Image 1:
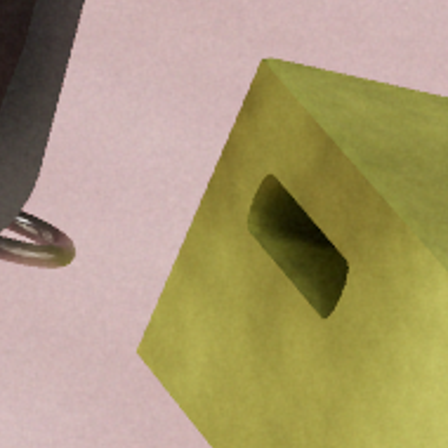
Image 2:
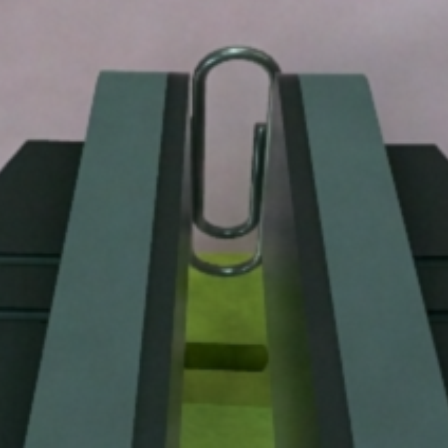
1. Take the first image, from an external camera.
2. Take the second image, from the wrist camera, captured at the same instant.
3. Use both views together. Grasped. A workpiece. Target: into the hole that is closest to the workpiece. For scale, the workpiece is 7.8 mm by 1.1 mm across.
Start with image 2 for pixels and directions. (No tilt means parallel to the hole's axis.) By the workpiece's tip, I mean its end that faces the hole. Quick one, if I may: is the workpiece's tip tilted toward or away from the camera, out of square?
Away
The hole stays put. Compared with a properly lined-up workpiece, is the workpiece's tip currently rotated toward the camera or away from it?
The tip is rotated 5° away from the camera.
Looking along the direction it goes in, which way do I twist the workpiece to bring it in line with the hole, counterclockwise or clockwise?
Twist it 9° clockwise.
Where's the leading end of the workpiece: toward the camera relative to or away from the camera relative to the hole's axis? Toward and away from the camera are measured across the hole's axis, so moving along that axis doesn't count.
Away
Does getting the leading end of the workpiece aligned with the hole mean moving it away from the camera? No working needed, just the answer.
No
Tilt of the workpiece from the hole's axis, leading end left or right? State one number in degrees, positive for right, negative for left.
-12
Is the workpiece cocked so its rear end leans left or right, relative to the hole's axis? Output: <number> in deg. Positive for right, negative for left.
12
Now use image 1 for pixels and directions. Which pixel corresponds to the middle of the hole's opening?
(297, 245)
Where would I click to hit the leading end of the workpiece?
(73, 250)
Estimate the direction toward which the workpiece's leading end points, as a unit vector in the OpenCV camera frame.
[0.91, 0.27, 0.30]
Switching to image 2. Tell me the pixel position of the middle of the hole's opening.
(220, 356)
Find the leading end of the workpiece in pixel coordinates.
(223, 274)
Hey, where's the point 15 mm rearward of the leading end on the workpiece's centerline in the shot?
(228, 168)
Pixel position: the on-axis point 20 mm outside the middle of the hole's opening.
(172, 231)
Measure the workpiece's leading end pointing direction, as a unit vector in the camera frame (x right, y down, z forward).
[-0.03, 0.77, 0.64]
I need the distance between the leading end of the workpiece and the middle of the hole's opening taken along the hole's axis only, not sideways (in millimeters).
9.3
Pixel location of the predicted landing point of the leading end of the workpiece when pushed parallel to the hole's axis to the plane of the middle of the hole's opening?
(242, 328)
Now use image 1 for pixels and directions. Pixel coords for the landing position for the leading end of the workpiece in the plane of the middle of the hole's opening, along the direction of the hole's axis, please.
(255, 288)
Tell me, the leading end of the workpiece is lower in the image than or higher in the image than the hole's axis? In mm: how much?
2.2 mm lower
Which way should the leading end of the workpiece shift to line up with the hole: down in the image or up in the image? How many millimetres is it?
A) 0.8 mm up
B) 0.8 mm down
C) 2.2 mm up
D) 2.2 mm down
C
